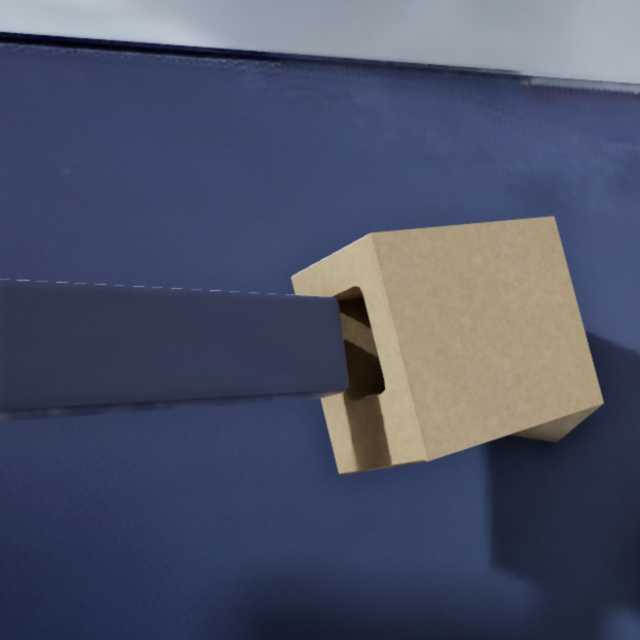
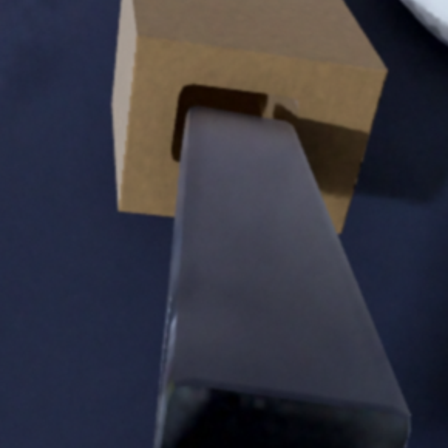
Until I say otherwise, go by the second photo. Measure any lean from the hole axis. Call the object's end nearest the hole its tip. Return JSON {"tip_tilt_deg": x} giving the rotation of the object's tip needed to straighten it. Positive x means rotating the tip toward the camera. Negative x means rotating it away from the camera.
{"tip_tilt_deg": 13}
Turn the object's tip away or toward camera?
toward
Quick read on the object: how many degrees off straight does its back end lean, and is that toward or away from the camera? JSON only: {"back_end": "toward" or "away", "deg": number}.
{"back_end": "toward", "deg": 13}
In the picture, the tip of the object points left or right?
right
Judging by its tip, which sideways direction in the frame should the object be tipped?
Left
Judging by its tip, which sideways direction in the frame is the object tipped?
Right
